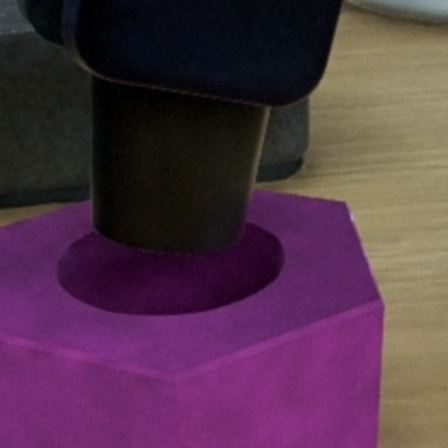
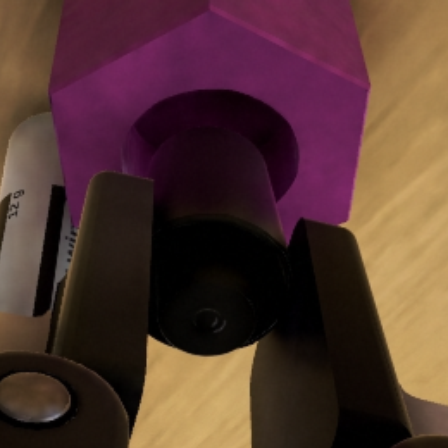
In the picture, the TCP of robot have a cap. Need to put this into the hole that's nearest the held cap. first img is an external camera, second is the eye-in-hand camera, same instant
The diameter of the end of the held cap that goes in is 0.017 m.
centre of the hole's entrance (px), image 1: x=169, y=260
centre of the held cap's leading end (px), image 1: x=166, y=229
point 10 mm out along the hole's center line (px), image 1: x=163, y=166
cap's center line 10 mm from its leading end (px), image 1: x=176, y=128
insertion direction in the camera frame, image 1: [0.11, 0.83, 0.55]
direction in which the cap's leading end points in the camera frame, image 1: [-0.05, 0.88, 0.47]
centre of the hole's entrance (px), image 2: x=210, y=163
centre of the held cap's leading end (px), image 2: x=207, y=178
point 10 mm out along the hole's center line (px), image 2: x=212, y=217
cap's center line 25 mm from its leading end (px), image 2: x=207, y=304
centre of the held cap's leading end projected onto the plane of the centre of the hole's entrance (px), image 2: x=207, y=162
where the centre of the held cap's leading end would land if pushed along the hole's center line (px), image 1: x=168, y=258
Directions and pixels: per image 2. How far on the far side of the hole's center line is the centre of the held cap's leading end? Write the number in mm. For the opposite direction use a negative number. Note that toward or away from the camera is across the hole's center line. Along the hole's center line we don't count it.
-0.2
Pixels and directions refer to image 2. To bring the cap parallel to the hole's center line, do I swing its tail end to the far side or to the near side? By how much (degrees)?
far side, 11 degrees
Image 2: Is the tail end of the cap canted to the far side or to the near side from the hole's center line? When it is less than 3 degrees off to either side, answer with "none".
near side
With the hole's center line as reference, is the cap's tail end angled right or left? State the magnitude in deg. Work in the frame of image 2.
left, 1 degree
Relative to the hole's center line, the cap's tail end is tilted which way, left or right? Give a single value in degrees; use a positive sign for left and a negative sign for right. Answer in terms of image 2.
1
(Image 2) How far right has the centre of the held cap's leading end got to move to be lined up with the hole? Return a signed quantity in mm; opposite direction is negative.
0.4
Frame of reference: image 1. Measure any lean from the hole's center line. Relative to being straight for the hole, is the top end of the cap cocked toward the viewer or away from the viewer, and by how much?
Away from the viewer, 6°
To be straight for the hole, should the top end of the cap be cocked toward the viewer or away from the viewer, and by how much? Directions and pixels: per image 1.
Toward the viewer, 6°
